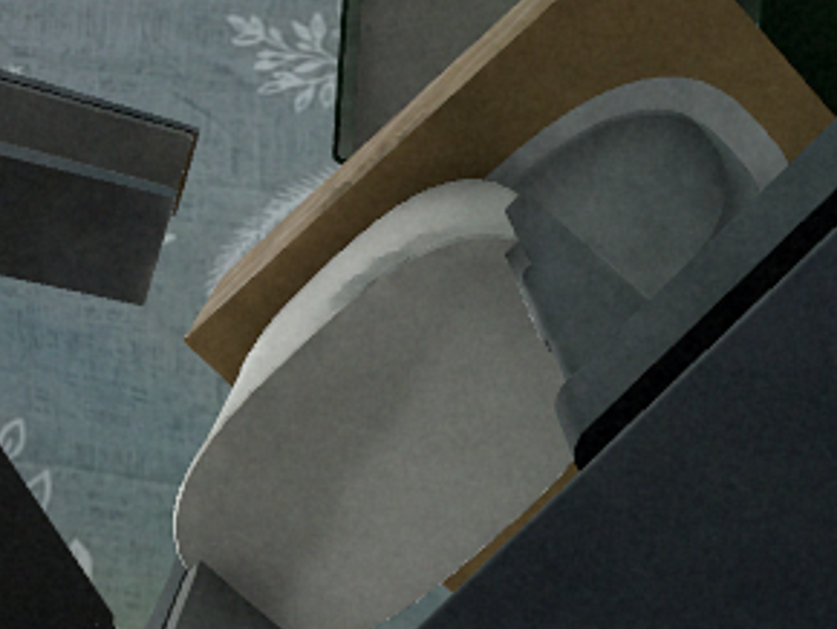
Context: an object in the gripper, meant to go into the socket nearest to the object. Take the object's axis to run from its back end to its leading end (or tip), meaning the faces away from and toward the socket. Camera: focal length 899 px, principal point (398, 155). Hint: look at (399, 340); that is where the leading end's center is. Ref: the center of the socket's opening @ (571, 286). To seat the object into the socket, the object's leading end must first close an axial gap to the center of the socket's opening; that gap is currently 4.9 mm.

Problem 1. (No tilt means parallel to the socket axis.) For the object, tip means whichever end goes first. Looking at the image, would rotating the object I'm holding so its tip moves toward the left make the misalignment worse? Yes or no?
Yes

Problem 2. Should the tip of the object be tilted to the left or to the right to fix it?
The tip should be tilted to the right.

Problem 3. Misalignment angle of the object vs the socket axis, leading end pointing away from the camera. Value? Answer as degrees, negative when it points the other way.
6

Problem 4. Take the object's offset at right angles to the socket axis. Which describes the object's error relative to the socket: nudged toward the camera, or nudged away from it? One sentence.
It's nudged away from the camera.

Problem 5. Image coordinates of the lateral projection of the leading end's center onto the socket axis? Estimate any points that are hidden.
(575, 296)

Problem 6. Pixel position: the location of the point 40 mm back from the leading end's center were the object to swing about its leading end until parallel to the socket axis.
(388, 465)

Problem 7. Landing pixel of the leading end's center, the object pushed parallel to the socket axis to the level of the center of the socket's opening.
(400, 329)

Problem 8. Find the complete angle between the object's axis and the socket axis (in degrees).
6°
